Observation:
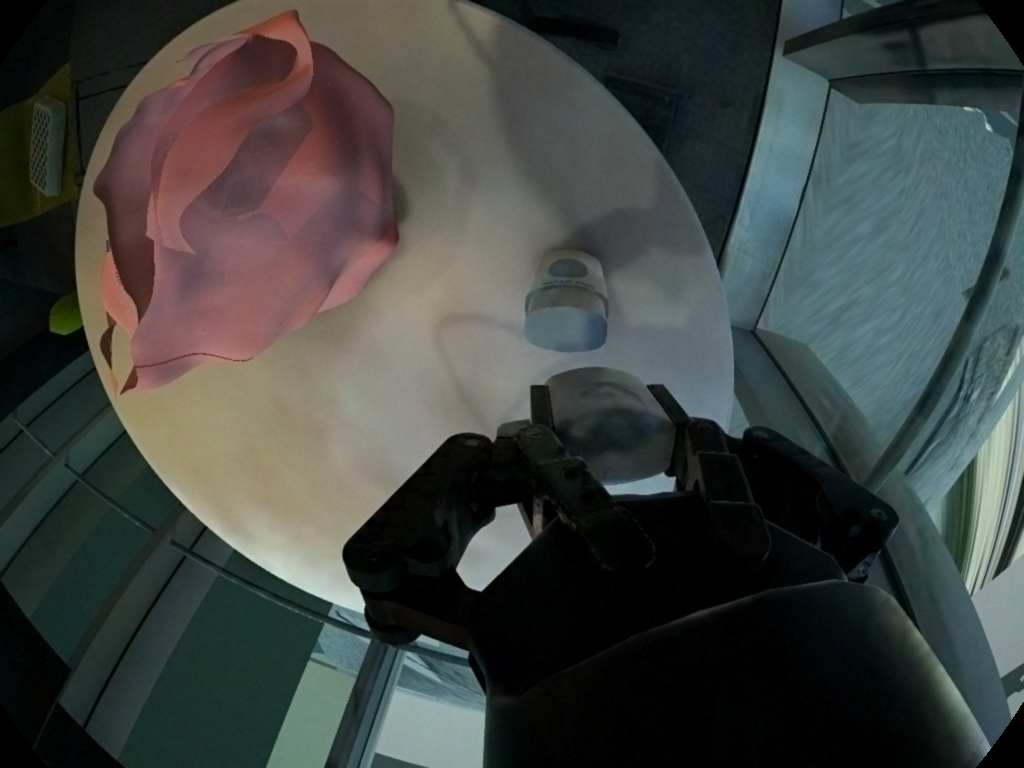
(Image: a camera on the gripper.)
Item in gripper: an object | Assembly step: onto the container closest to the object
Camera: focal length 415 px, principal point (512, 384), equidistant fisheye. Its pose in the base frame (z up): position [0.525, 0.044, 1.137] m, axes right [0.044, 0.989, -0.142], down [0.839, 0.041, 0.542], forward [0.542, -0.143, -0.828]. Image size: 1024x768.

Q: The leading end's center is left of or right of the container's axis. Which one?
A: right
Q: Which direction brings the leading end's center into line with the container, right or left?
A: left
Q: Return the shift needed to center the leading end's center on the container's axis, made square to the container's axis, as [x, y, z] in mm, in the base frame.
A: [-14.9, -13.8, 0.0]
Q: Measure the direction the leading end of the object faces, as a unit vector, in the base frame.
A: [0.20, -0.11, -0.97]
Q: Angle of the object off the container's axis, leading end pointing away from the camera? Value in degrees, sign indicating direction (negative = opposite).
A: 12
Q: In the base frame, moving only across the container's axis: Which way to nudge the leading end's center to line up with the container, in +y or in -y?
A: -y
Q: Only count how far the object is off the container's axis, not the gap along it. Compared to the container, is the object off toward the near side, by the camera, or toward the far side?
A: Toward the far side, 15.4 mm.
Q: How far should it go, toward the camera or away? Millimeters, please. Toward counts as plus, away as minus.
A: +15.4 mm
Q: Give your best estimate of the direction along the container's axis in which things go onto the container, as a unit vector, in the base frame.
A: [0.00, 0.00, -1.00]
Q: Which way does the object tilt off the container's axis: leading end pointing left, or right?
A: left
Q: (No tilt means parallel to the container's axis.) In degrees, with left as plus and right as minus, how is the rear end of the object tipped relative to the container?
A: -7°
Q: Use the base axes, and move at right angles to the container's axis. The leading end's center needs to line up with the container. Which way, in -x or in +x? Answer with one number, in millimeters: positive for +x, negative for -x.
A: -14.9
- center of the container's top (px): (565, 330)
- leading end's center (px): (594, 398)
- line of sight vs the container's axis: 26 deg
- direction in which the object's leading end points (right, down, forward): [0.03, -0.36, 0.93]
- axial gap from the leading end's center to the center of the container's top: 35.6 mm
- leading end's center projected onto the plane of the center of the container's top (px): (592, 358)
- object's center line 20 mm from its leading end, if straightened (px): (595, 428)
